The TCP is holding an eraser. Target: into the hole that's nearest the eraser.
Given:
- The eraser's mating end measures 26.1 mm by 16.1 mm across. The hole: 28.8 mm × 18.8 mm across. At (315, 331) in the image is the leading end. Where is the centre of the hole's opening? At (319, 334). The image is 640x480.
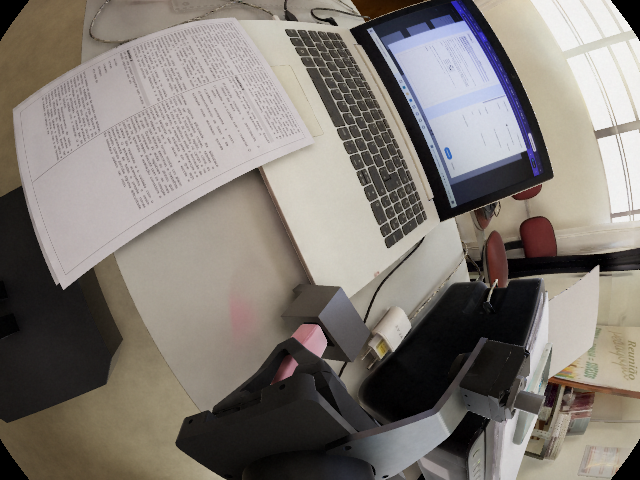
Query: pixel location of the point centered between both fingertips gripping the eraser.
(297, 354)
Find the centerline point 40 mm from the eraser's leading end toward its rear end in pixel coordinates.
(290, 370)
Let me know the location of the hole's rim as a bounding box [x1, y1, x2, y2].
[302, 322, 336, 346]
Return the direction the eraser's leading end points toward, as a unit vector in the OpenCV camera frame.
[0.43, -0.47, 0.77]
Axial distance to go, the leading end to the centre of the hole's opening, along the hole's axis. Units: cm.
0.37 cm
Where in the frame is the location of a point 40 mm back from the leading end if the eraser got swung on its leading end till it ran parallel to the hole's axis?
(285, 370)
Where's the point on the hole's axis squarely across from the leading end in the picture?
(316, 337)
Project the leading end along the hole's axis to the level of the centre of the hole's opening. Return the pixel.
(318, 328)
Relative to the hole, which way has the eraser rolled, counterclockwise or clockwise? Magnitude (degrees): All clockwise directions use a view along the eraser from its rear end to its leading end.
Clockwise, 10 degrees
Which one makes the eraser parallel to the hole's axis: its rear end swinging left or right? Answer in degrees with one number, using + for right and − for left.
-4
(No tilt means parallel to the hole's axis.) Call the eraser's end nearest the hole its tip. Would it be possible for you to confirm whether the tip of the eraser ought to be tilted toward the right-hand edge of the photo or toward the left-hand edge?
It ought to be tilted toward the right-hand edge.
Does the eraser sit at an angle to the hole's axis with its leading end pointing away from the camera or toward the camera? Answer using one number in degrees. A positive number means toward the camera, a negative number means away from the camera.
-7
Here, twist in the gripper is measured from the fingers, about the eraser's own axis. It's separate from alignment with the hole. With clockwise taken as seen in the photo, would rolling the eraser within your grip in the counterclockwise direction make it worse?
No
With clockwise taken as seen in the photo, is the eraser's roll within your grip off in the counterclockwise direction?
No
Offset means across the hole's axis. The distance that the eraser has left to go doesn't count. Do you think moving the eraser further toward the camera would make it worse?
Yes
